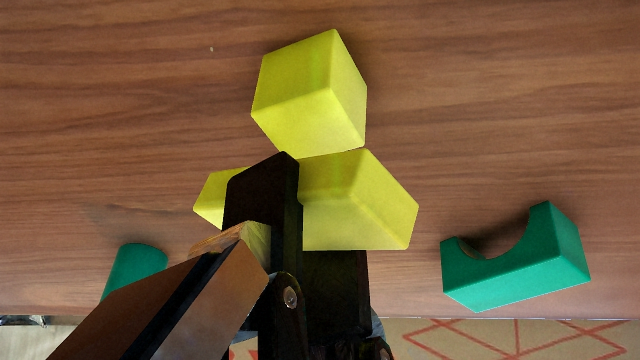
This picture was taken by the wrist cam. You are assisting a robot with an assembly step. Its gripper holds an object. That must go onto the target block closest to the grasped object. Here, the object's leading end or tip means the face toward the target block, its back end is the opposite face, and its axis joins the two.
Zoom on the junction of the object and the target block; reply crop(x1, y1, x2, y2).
crop(160, 0, 500, 340)
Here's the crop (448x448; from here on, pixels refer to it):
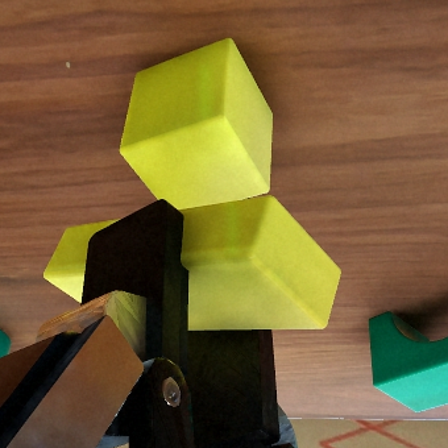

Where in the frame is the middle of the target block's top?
(195, 173)

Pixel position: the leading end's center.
(196, 245)

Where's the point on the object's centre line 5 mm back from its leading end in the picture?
(189, 264)

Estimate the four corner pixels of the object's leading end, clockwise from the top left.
(65, 224), (273, 191), (344, 269), (142, 283)

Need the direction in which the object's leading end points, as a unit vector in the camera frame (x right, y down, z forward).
[0.28, -0.84, 0.46]

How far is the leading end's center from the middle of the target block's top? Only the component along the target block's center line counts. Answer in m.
0.024 m

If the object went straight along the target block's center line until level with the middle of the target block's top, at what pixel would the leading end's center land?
(205, 167)

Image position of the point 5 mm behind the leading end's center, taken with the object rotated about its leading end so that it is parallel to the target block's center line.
(193, 263)

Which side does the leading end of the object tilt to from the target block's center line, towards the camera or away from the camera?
Towards

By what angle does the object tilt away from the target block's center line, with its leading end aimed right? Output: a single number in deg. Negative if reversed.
11

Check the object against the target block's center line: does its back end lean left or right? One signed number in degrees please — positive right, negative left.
-11

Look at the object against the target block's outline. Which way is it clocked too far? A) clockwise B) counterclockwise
B

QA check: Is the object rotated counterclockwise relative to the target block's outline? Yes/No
Yes

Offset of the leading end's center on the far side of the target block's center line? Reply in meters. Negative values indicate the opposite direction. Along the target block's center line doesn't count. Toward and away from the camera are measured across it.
-0.002

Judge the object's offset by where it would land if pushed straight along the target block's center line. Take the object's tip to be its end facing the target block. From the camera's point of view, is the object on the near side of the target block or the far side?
The near side.
